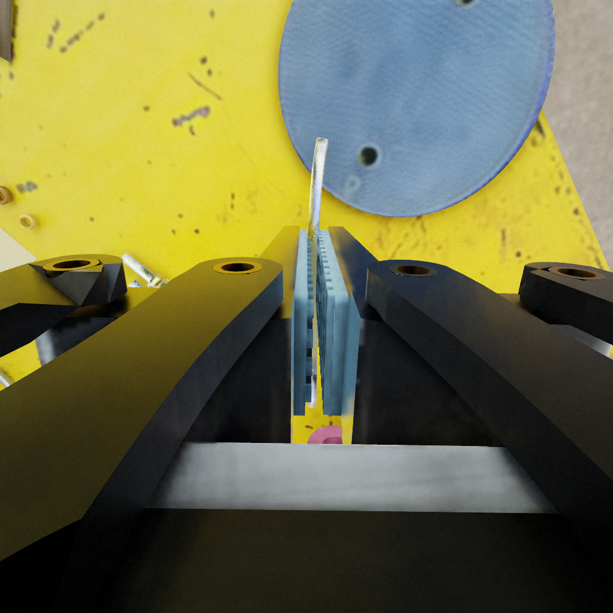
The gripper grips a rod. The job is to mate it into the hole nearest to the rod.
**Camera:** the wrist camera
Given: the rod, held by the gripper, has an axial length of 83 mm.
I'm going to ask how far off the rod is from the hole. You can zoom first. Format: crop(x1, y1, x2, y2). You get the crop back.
crop(200, 250, 410, 460)
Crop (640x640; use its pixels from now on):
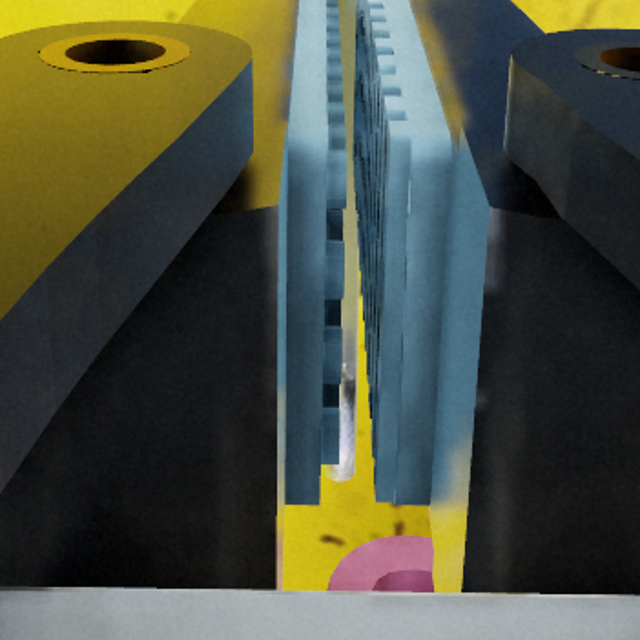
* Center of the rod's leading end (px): (339, 475)
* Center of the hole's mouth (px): (413, 595)
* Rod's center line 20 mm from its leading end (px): (345, 303)
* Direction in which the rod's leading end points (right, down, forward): [-0.03, 0.97, 0.26]
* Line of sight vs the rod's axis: 61°
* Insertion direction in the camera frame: [-0.03, 0.91, 0.42]
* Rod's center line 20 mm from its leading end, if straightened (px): (346, 318)
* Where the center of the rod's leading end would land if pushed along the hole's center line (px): (334, 563)

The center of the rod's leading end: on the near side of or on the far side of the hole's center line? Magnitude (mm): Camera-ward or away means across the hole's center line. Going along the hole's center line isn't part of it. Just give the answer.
3.7 mm to the far side

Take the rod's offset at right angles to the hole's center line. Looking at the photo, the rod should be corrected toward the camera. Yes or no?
Yes

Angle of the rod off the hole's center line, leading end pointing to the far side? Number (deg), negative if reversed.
-10

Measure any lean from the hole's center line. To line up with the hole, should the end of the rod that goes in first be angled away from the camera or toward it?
away

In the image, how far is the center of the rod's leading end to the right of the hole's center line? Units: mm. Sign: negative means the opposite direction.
-9.0

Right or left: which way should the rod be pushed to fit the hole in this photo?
It should be pushed to the right.
